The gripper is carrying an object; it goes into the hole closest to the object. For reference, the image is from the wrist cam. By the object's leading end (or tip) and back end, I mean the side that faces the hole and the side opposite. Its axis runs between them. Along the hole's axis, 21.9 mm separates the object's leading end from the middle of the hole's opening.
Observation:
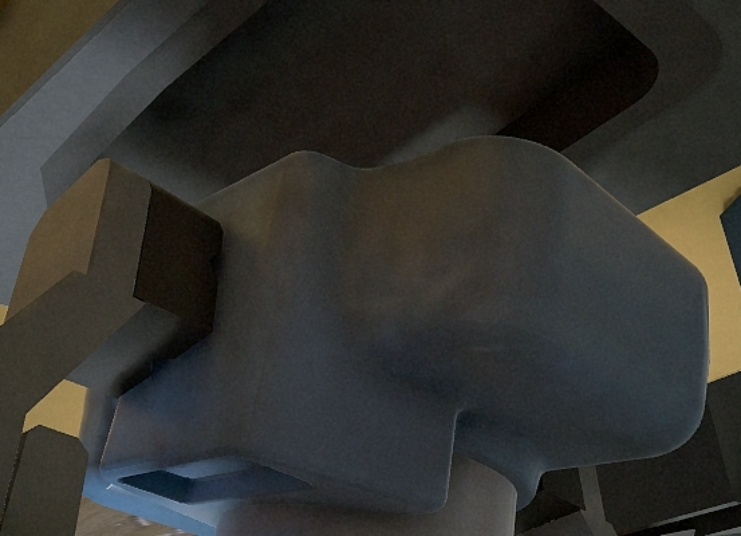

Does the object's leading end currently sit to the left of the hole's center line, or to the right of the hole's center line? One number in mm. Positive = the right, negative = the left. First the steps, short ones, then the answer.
Leading end at [362, 278], hole at [344, 151]
Gap along the axis ≈ 21.9 mm
Pushed straight in, it lands at [349, 149]
Its miss has a component of 5.0 px to the right
Scale that way ≈ 6.67 px/mm
Offset = 5.0 / 6.67 = 0.7 mm
So: 0.7

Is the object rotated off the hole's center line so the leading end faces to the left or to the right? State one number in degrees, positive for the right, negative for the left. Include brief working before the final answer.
Leading end at [362, 278]
30 mm back along its center line: [324, 489]
If it were straight, that would be at [383, 491]
The difference has a component of 58.6 px to the left
At about 8.06 px/mm, that's 58.6 / 8.06 = 7.3 mm
Its back end leans asin(7.3 / 30) = 14° that way, so its leading end points to the right
So: 14

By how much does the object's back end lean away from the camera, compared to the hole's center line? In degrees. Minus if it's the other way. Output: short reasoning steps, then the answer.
If it were straight, the object would be seen about 63° from end-on
It's seen about 63° from end-on
Its back end leans 63 - 63 = 0°
So: 0
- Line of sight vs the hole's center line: 55 deg
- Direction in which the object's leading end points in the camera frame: [0.14, -0.87, 0.47]
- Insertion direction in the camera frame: [-0.11, -0.88, 0.46]
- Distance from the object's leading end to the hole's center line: 0.9 mm
